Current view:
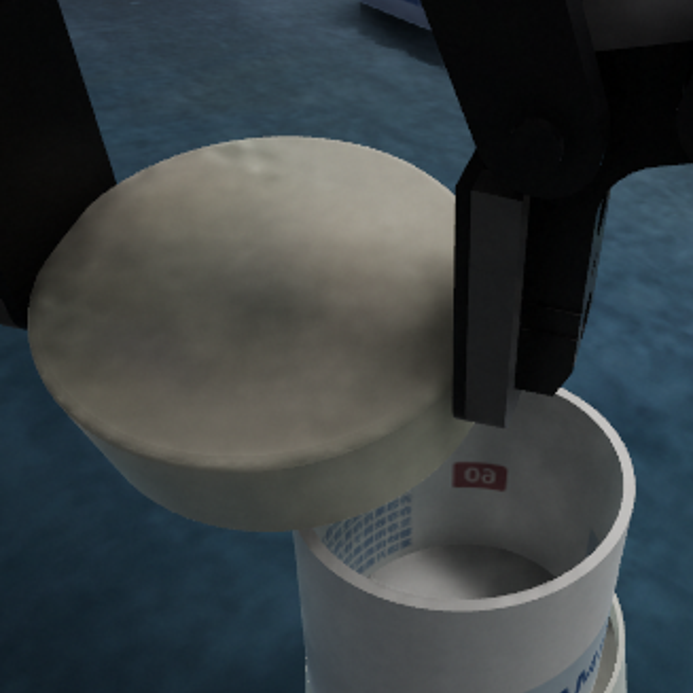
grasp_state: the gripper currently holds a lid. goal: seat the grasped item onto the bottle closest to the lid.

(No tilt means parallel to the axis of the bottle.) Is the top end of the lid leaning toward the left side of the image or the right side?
Left side
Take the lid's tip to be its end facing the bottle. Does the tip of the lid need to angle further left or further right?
Further left
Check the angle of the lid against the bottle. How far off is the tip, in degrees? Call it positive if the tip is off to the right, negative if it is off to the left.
+5°
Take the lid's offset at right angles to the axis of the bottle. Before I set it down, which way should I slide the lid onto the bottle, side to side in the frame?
Right
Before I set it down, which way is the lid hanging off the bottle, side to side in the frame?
Left
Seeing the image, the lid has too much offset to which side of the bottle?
The left
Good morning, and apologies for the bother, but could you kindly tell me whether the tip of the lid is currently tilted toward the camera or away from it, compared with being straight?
Away
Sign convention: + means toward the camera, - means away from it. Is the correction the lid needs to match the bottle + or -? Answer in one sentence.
The correction is +.
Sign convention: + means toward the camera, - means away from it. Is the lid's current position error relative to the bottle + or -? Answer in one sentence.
The error is -.
